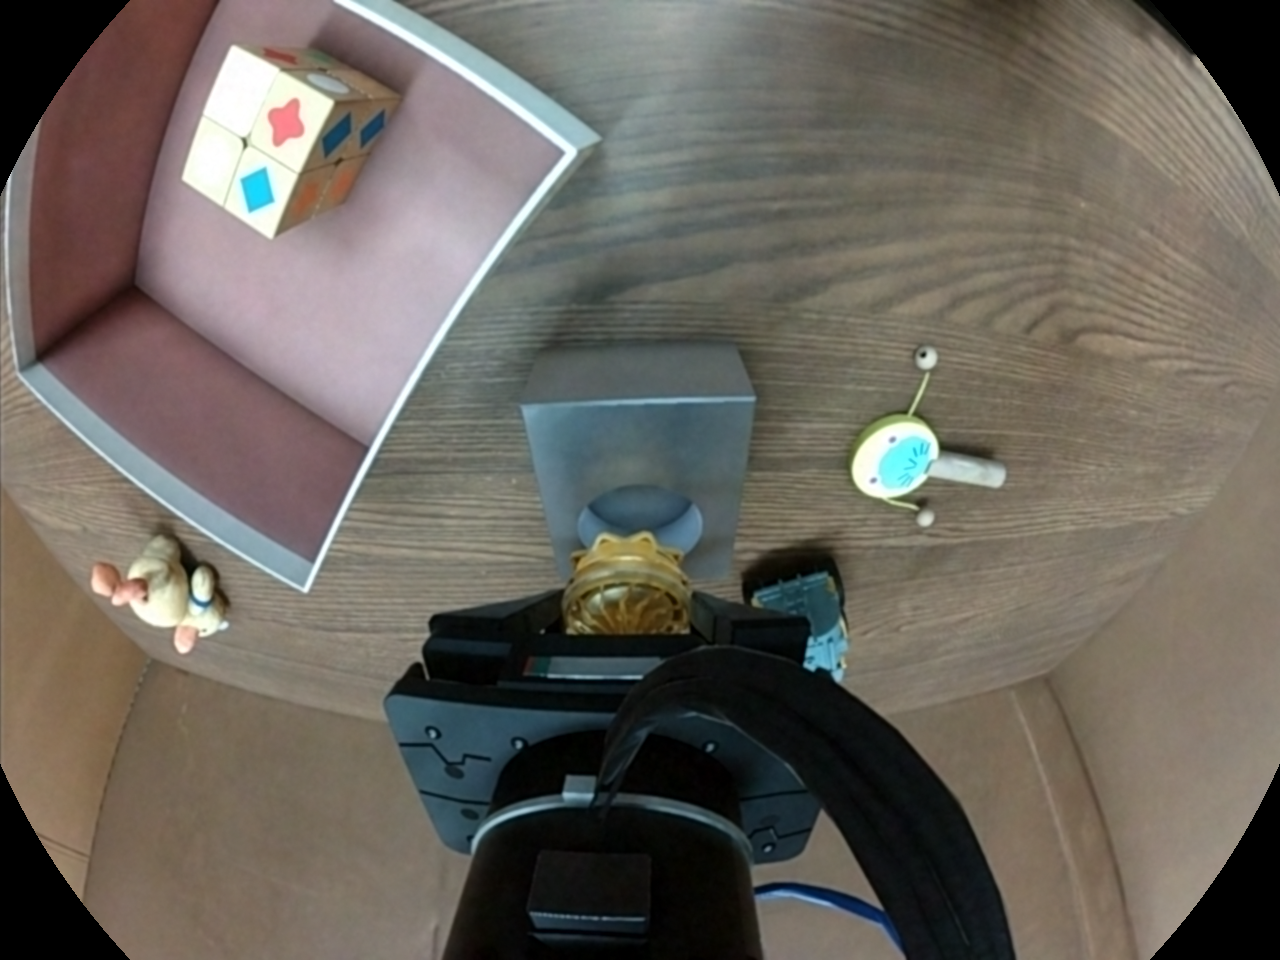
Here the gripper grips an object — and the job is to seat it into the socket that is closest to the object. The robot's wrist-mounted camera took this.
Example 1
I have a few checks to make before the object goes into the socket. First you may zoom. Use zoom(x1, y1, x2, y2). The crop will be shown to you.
zoom(510, 440, 770, 700)
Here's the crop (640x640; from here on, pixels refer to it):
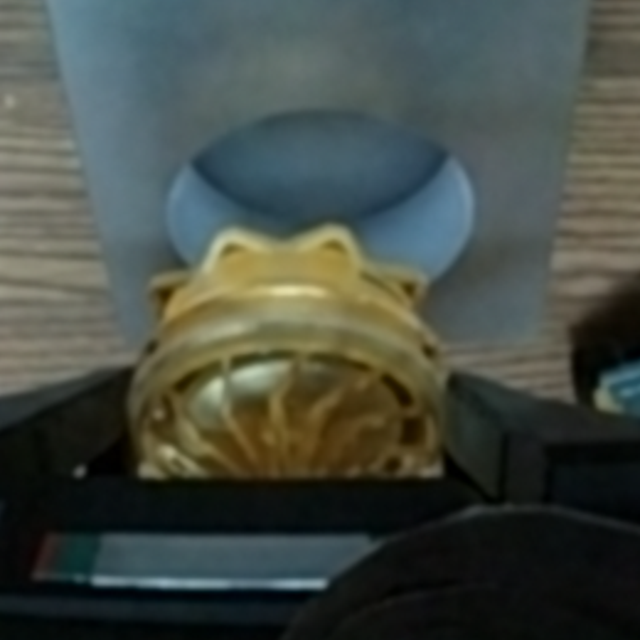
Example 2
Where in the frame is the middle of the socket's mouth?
[321, 221]
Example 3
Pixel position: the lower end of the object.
[290, 329]
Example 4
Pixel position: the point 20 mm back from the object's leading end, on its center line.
[289, 421]
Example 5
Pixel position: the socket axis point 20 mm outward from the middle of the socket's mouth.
[323, 312]
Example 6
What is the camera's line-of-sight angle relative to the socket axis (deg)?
48
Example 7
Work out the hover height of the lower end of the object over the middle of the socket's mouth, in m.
0.0160
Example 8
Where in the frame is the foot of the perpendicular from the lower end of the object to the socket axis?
[322, 293]
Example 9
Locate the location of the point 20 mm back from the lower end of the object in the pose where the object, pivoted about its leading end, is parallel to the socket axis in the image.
[290, 428]
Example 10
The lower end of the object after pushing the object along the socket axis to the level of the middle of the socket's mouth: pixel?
[290, 257]
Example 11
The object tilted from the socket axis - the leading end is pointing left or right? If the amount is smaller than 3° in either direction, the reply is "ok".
ok
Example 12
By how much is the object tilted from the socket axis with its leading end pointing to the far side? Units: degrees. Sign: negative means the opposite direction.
5
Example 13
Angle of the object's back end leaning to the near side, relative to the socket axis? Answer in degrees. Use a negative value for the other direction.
5
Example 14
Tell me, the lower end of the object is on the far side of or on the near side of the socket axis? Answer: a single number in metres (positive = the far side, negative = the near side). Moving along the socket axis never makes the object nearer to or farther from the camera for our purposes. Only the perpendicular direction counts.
0.0097
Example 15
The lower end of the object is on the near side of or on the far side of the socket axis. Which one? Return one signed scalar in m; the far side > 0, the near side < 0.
0.0097
